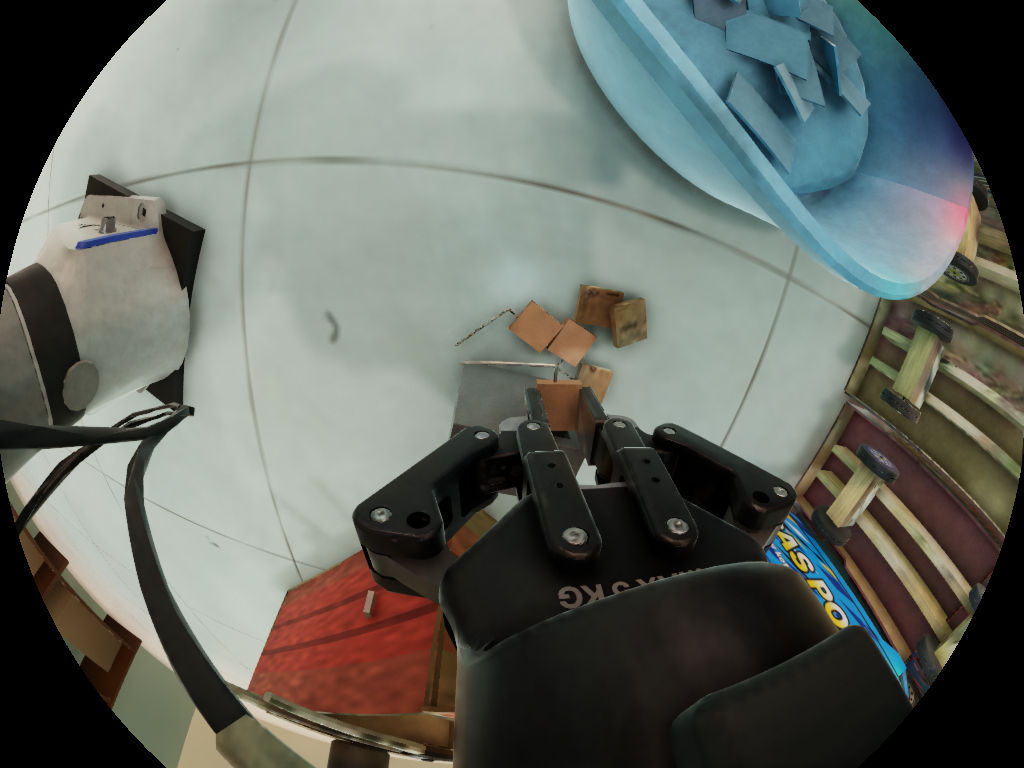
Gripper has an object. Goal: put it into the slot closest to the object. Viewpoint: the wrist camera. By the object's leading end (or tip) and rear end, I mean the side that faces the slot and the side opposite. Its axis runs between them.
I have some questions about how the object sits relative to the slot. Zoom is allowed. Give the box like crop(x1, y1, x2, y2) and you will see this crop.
crop(490, 340, 620, 470)
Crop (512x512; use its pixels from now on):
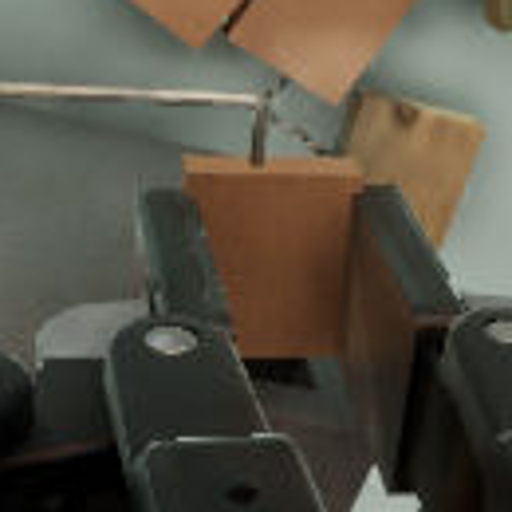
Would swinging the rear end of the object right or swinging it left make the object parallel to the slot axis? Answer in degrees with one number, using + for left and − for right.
-14
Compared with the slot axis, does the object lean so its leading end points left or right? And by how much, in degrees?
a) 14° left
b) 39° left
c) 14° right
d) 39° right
c
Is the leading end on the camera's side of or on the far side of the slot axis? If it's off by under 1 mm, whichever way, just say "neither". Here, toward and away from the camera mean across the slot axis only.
Camera's side
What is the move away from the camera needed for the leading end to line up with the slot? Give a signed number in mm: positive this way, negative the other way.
4
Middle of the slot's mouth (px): (223, 354)
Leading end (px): (256, 346)
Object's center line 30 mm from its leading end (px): (276, 122)
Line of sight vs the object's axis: 60°
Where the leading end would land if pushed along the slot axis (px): (244, 377)
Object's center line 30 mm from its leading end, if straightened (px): (338, 134)
